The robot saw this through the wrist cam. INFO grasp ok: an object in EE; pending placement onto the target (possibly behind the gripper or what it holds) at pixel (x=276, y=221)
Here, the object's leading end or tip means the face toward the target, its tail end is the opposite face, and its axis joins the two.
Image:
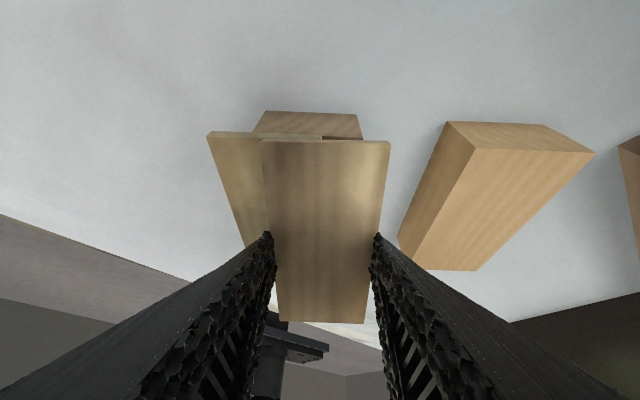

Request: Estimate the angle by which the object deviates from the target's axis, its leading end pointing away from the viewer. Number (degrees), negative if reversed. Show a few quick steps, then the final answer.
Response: If it were straight, the object would be seen about 54° from end-on
It's seen about 38° from end-on
Its tail end leans 54 - 38 = 16° toward the viewer, so its leading end points away from the viewer
Answer: +16
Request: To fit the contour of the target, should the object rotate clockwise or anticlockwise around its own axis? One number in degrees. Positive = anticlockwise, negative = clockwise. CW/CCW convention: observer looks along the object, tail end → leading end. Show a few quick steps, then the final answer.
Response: Across its leading end, its midline runs from [273, 243] to [372, 246]
Matched to the target, that would run from [273, 242] to [372, 247]
So it's rolled about 2° anticlockwise
Answer: -2
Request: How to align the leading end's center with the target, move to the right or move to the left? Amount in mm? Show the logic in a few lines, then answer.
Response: Leading end at [323, 244], target at [276, 221]
Gap along the axis ≈ 17.6 mm
Pushed straight on, it lands at [323, 218]
Its miss has a component of 46.0 px to the right
Scale that way ≈ 1.82 px/mm
Offset = 46.0 / 1.82 = 25.3 mm
Answer: left, 25.3 mm
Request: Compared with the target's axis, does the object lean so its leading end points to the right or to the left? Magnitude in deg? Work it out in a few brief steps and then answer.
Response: Leading end at [323, 244]
10 mm back along its center line: [322, 259]
If it were straight, that would be at [322, 263]
The difference has a component of 1.1 px to the left
At about 2.24 px/mm, that's 1.1 / 2.24 = 0.5 mm
Its tail end leans asin(0.5 / 10) = 3° that way, so its leading end points to the right
Answer: right, 3 degrees
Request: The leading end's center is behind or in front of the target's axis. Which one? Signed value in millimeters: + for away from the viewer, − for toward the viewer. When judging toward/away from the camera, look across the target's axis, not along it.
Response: -7.8
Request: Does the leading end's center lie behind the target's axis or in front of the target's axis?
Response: in front
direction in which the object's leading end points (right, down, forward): [0.03, -0.43, 0.90]
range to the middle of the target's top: 12.0 cm
